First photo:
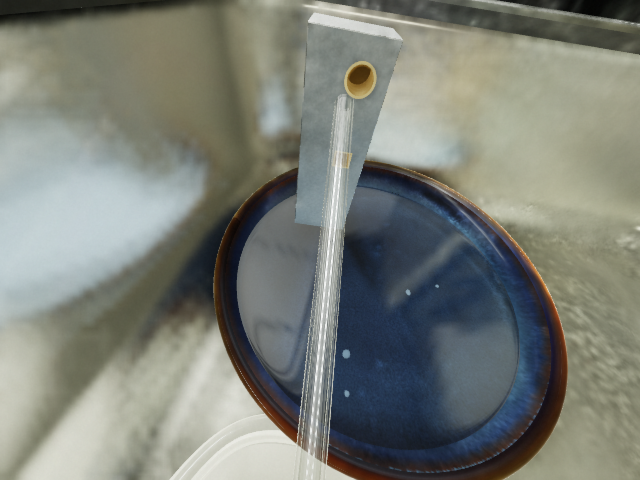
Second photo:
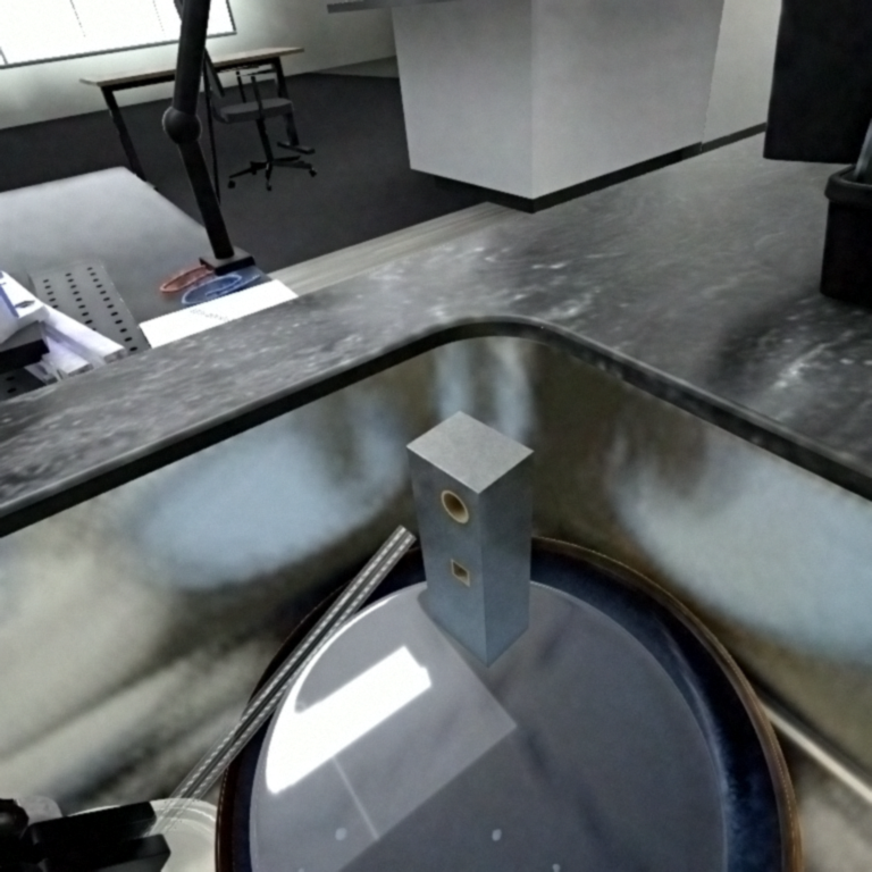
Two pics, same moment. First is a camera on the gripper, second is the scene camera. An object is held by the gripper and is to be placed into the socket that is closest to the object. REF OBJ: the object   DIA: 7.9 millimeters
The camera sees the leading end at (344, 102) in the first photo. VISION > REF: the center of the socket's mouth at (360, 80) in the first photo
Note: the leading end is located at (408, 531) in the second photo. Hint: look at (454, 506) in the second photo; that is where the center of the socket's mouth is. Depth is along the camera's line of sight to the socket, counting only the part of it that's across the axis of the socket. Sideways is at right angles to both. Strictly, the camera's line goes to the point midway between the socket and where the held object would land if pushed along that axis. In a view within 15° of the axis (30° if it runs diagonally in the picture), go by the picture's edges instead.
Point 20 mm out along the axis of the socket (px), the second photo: (414, 537)
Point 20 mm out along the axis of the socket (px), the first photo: (362, 97)
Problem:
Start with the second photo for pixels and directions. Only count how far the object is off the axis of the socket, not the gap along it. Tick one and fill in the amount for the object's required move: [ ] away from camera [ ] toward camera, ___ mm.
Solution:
Toward camera, 7 mm
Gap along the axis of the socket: 18 mm
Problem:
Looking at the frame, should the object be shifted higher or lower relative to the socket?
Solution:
Lower
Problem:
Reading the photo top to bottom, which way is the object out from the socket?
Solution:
Toward the top
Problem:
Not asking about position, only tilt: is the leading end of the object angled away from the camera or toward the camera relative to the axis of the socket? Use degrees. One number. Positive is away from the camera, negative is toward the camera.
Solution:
-18
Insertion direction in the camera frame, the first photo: [0.07, -0.77, 0.64]
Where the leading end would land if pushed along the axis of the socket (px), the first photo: (344, 87)
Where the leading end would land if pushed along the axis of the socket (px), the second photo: (443, 505)
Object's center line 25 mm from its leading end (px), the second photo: (363, 585)
